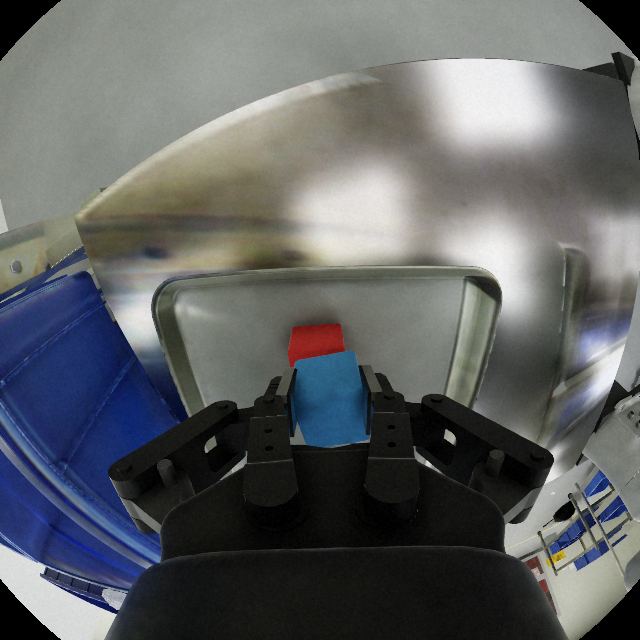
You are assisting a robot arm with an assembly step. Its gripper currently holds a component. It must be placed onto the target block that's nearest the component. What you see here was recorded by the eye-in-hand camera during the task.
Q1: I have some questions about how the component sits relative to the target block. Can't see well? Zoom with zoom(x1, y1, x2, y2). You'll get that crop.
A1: zoom(240, 280, 390, 430)
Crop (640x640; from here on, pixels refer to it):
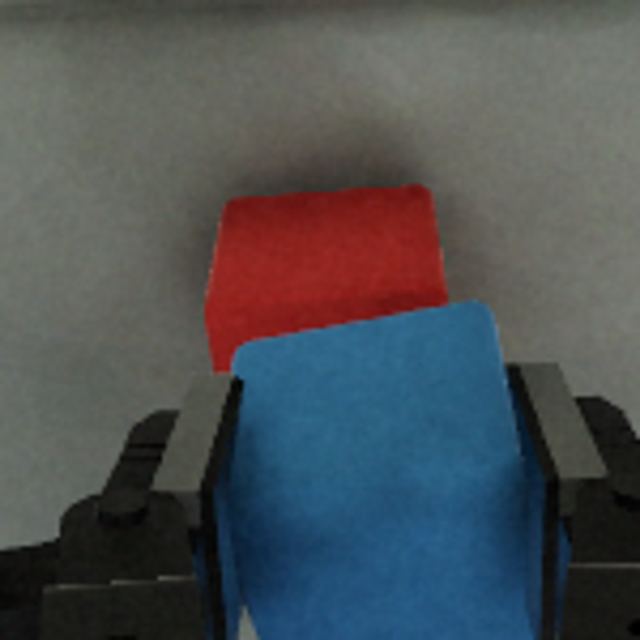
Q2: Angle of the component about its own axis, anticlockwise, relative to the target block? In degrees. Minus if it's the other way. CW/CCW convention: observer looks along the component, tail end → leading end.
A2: 7.8
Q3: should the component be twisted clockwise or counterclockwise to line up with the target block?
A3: clockwise
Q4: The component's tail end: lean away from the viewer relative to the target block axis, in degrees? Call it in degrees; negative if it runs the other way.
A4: -1.3
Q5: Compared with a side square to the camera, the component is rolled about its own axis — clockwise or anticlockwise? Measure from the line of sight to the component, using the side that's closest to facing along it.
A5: anticlockwise
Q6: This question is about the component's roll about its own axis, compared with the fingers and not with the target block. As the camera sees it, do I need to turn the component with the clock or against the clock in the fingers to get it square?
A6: with
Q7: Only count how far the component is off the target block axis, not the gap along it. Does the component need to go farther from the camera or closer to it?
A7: Farther from the camera, by 8.5 mm.
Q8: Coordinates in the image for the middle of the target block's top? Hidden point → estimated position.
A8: (335, 410)
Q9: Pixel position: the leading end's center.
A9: (387, 429)
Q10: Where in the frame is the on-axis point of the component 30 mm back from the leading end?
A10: (392, 579)
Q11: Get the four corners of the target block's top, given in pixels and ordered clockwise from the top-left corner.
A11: (203, 309), (445, 293), (453, 498), (237, 511)
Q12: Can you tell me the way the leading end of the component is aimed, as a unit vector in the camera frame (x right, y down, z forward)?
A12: [0.01, -0.41, 0.91]
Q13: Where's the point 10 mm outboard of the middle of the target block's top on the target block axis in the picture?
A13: (334, 451)
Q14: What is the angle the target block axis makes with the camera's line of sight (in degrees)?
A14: 37.0 degrees
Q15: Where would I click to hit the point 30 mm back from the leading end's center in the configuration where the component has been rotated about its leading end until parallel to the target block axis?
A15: (394, 583)
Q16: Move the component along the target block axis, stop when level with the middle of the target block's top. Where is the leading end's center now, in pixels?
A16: (383, 363)
